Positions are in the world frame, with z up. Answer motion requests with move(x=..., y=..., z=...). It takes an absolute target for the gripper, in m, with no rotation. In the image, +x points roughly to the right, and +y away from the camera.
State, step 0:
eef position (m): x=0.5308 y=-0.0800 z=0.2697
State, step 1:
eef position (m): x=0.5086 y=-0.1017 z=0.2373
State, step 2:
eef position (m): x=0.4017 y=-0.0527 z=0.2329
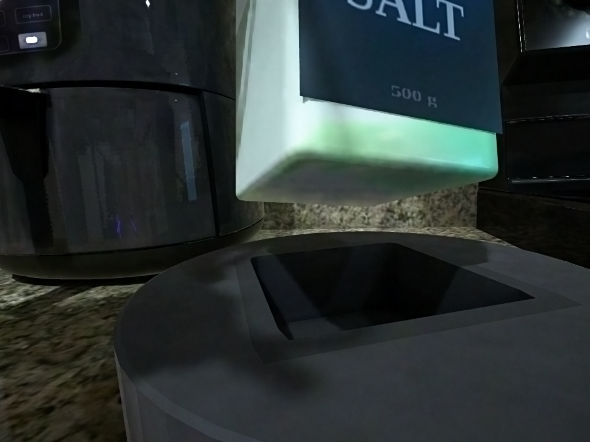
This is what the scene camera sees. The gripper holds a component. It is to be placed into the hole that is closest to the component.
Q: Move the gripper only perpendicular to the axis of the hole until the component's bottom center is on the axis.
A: move(x=0.4058, y=-0.0556, z=0.2329)

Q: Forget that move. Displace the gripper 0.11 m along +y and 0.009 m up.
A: move(x=0.4017, y=0.0573, z=0.2419)
